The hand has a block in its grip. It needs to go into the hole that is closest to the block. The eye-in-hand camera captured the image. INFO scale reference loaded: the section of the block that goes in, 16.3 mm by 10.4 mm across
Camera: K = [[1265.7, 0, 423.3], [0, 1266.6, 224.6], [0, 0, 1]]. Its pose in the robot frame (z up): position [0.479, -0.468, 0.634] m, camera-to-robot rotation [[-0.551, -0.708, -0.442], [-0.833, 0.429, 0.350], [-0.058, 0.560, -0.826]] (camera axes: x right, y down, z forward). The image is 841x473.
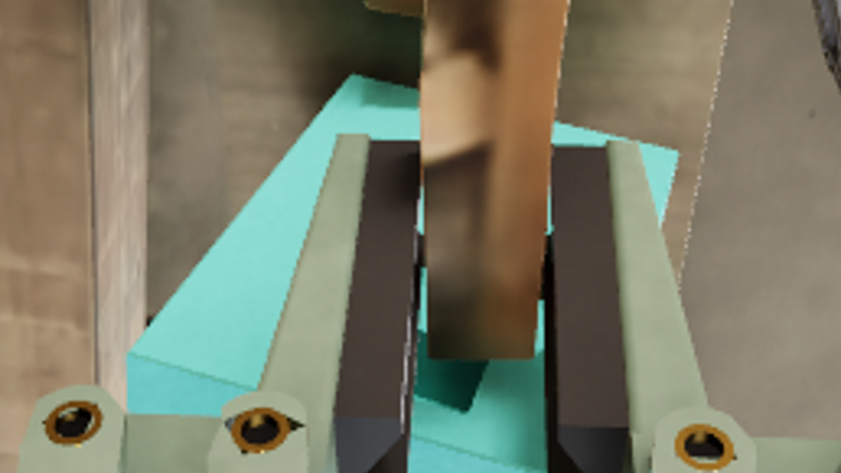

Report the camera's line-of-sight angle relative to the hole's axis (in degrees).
49.5

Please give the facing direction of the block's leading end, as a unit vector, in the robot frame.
[-0.82, 0.55, -0.13]

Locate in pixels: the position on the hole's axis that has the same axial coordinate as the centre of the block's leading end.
(416, 333)

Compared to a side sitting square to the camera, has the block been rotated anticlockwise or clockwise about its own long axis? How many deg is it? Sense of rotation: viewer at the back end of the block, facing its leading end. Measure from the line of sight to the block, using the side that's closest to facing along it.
1.3° anticlockwise

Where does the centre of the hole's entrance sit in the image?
(412, 361)

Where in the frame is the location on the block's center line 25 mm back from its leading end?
(485, 214)

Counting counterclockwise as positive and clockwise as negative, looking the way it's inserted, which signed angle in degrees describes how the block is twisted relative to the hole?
15.1°

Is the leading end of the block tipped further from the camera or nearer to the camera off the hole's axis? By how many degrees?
7.9° further

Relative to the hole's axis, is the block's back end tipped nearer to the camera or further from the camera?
Nearer

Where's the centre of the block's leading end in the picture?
(480, 338)

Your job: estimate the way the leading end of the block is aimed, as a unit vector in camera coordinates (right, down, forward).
[0.00, 0.75, 0.67]

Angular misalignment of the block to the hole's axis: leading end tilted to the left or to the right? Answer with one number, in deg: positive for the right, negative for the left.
5.0

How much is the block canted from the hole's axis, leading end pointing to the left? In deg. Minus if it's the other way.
-5.0

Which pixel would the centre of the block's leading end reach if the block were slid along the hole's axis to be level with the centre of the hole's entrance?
(475, 367)

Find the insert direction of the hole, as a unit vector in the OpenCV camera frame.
[-0.10, 0.82, 0.56]

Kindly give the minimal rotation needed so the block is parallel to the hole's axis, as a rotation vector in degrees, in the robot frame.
[5, 6, -5]

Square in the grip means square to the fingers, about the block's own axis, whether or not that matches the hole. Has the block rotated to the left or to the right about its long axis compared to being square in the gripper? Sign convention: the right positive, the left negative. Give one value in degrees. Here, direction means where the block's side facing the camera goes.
0.7

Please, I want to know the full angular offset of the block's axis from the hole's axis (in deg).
9.3
